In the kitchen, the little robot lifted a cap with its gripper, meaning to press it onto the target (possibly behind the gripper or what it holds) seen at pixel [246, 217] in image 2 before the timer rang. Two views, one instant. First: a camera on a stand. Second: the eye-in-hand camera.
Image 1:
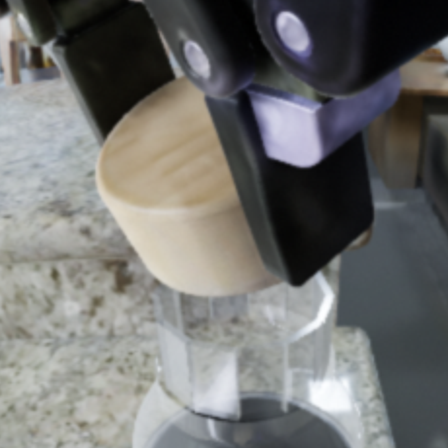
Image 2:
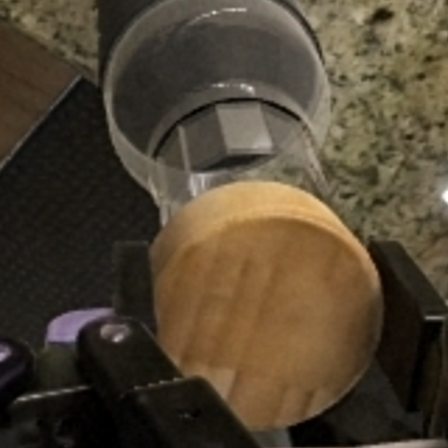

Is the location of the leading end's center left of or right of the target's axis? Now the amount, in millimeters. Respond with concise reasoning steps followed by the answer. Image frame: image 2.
Leading end at (250, 285), target at (246, 217)
Gap along the axis ≈ 23.8 mm
Pushed straight on, it lands at (235, 219)
Its miss has a component of 11.3 px left
Scale that way ≈ 4.02 px/mm
Offset = 11.3 / 4.02 = 2.8 mm
Final answer: 2.8 mm left
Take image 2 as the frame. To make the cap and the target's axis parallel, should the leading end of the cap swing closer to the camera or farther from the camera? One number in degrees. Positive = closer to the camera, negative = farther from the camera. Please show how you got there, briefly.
If it were straight, the cap would be seen about 45° from end-on
It's seen about 24° from end-on
Its back end leans 45 - 24 = 21° closer to the camera, so its leading end points farther from the camera
Final answer: 21
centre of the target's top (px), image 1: (241, 294)
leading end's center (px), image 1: (247, 206)
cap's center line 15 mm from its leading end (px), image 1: (223, 153)
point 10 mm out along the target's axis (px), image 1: (239, 258)
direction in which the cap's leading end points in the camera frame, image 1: [0.33, 0.55, 0.76]
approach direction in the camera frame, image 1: [0.05, 0.78, 0.63]
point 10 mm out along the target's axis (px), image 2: (253, 243)
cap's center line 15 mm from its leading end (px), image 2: (262, 312)
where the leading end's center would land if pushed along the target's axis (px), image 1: (250, 298)
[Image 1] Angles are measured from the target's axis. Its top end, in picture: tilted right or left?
left
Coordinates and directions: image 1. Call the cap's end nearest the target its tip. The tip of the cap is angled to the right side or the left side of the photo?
It is angled to the right side.
